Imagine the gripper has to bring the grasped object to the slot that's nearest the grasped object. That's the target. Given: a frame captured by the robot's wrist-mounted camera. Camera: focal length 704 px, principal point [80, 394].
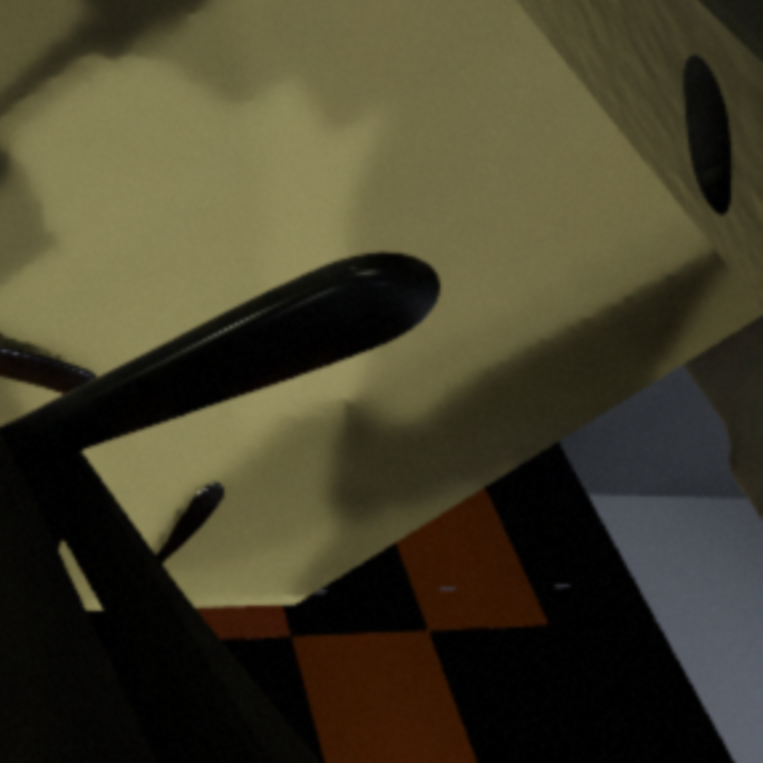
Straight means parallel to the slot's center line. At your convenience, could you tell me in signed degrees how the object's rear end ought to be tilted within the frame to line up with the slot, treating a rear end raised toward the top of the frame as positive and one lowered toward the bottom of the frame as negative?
-4.6°

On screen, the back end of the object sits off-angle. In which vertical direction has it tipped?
Up
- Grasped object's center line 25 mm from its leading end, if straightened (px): [248, 370]
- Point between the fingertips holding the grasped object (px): [0, 442]

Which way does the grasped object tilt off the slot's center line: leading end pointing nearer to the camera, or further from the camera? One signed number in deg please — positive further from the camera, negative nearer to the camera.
-1.8
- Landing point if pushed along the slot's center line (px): [684, 145]
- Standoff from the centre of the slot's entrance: 24 mm
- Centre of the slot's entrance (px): [708, 143]

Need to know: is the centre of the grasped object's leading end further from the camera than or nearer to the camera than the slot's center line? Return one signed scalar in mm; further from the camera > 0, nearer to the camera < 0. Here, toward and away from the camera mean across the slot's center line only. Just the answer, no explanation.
7
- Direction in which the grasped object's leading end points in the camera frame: [0.76, -0.35, -0.54]
